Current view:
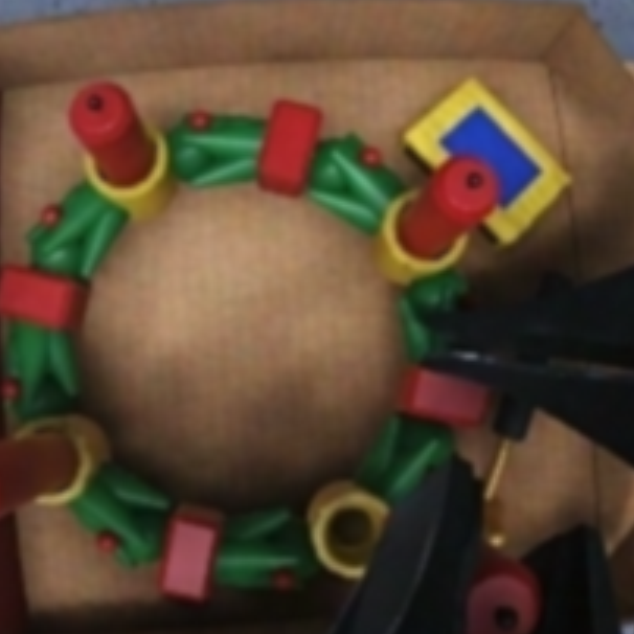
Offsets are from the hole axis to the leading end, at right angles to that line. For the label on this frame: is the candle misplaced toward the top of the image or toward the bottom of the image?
Top
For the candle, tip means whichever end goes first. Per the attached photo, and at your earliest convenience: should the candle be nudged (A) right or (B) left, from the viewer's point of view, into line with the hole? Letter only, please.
B
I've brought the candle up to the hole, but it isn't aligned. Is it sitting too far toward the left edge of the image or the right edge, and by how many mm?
The right edge, 9.2 mm
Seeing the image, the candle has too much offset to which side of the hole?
The right
